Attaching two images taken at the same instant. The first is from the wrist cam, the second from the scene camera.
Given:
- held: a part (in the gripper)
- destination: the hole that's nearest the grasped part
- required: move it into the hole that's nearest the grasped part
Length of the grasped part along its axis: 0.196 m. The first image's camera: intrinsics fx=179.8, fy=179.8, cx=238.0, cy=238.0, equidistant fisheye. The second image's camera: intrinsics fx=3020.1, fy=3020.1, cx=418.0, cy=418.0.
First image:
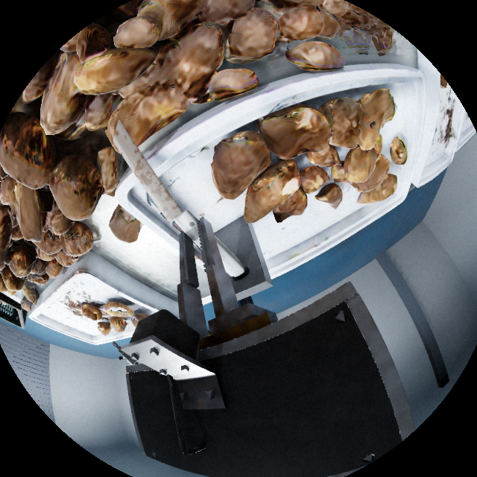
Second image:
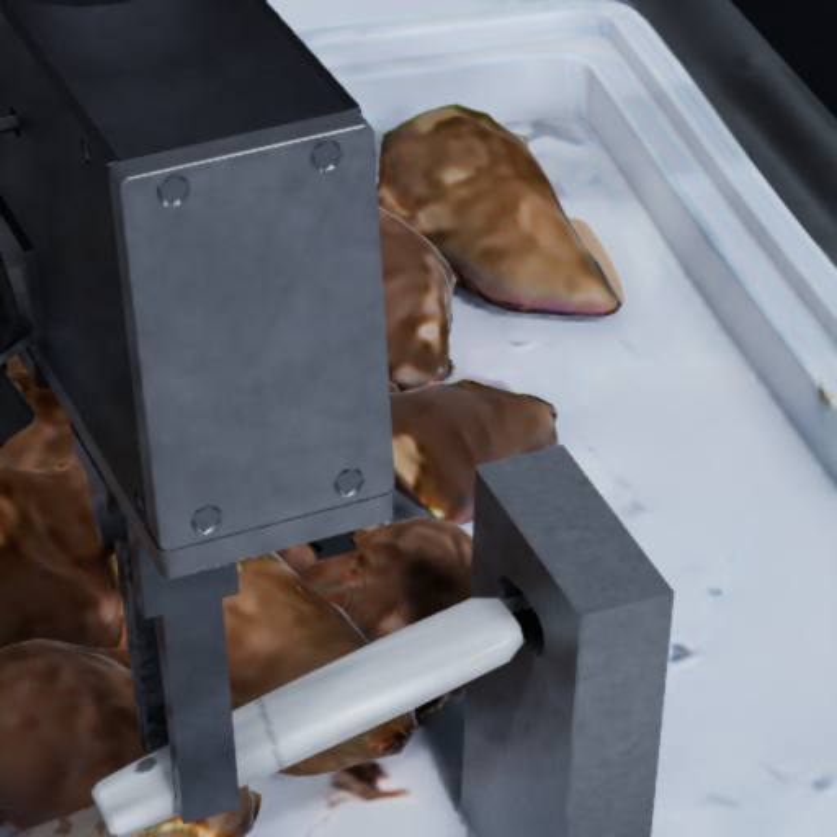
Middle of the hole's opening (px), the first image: (240, 273)
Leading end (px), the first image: (240, 273)
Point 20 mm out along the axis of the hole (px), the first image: (231, 268)
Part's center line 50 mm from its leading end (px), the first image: (213, 247)
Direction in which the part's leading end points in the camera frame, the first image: [0.54, 0.64, 0.55]
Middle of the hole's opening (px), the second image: (521, 616)
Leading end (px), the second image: (514, 617)
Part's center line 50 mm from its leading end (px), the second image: (303, 716)
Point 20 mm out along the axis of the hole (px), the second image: (435, 638)
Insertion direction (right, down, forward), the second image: [0.92, -0.21, 0.32]
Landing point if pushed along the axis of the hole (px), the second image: (521, 616)
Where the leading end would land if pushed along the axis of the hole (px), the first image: (240, 274)
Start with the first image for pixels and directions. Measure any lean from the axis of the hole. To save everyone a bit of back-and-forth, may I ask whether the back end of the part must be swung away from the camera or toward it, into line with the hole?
Toward
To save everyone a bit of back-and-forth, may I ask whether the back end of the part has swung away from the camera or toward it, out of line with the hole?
Away
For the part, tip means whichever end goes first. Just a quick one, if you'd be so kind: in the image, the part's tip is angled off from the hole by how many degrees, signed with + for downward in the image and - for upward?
+11°
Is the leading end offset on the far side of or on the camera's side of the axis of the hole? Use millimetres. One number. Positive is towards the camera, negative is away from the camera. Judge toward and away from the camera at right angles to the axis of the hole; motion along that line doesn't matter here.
0
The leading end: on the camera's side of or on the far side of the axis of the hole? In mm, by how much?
0 mm
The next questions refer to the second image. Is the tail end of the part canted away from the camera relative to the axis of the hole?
Yes
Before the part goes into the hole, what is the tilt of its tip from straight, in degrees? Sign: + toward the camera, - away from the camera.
+11°
